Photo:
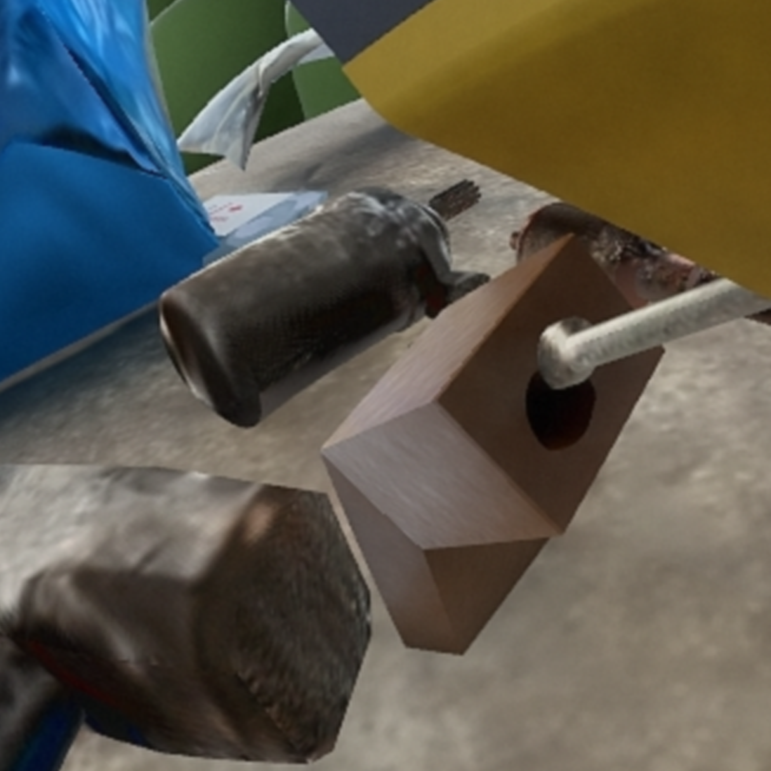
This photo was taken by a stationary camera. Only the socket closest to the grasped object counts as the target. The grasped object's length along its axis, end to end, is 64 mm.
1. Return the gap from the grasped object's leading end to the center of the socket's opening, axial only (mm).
3.3
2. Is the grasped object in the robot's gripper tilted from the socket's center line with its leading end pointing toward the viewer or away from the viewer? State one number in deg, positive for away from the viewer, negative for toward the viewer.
0.6
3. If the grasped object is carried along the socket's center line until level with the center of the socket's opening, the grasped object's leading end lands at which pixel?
[543, 361]
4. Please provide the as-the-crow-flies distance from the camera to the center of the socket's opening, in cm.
8.6 cm
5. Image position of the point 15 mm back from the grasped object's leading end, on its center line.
[652, 321]
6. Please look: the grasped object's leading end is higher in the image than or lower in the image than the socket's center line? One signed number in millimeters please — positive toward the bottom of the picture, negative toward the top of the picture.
-5.6
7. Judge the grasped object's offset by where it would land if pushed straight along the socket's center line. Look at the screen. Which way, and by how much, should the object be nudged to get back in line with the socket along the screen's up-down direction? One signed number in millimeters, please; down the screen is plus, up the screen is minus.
+5.6 mm
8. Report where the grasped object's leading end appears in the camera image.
[560, 354]
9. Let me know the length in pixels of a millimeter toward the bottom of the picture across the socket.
8.0
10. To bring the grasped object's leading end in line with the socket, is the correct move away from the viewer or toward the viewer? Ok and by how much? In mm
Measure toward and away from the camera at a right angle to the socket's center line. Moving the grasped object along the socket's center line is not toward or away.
0.2 mm away
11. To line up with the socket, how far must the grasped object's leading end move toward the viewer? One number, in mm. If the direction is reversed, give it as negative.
-0.2
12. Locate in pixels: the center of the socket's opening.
[560, 403]
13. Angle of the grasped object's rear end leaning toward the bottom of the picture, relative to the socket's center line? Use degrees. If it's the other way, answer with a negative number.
1.9
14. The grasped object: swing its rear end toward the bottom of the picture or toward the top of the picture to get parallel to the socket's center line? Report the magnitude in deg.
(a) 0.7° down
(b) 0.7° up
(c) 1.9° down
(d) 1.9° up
d
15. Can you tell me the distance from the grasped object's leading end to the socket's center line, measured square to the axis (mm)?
5.6
